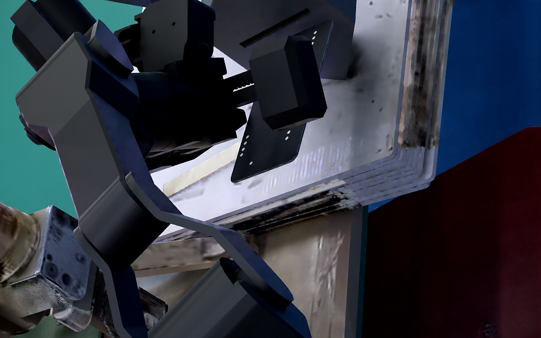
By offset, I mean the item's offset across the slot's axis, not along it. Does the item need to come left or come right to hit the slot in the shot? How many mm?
Left, 22 mm
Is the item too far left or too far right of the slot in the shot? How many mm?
Right, 22 mm
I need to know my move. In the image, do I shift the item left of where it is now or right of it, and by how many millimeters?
Left of it, 22 mm
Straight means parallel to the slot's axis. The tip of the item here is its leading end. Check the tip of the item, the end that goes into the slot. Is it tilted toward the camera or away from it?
Away from it
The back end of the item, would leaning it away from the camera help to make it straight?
Yes
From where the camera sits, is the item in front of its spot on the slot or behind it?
in front
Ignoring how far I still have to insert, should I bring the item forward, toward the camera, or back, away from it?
I should bring it back.
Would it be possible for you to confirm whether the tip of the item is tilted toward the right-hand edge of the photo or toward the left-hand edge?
It is tilted toward the right-hand edge.
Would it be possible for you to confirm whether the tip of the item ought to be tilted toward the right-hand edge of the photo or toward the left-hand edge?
It ought to be tilted toward the left-hand edge.
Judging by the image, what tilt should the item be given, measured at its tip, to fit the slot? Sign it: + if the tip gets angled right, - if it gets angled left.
-9°
